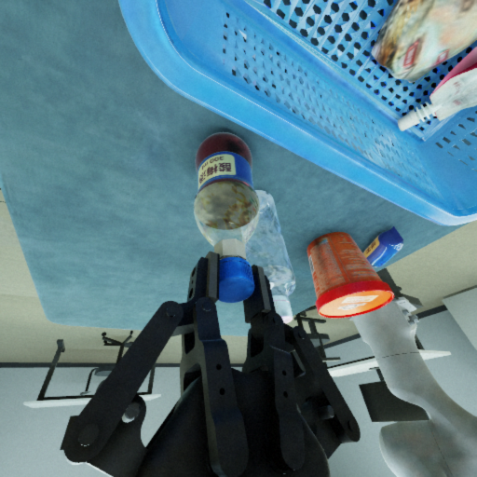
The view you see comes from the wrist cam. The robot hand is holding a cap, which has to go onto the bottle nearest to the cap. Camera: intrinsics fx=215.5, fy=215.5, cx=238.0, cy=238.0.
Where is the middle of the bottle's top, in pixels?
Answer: [230, 263]
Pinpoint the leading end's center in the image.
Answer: [231, 271]
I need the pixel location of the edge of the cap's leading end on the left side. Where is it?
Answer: [210, 273]
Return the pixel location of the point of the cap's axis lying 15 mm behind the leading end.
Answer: [233, 287]
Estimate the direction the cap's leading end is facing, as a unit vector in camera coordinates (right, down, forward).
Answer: [-0.11, -0.64, 0.76]
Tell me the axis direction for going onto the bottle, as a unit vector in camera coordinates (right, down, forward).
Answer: [-0.08, -0.78, 0.62]
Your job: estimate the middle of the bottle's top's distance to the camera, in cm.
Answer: 16.3 cm
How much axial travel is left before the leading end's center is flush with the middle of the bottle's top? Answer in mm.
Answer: 5.3 mm
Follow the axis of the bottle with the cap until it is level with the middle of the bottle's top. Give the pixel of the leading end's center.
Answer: [230, 265]
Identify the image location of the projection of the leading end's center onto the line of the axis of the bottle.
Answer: [231, 269]
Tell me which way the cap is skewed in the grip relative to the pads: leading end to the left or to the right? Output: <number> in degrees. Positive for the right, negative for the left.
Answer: -0.6
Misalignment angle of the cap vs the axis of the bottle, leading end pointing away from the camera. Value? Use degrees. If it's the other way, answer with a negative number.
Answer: 11.1
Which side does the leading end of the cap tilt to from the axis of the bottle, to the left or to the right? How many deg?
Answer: Left, 2.2°
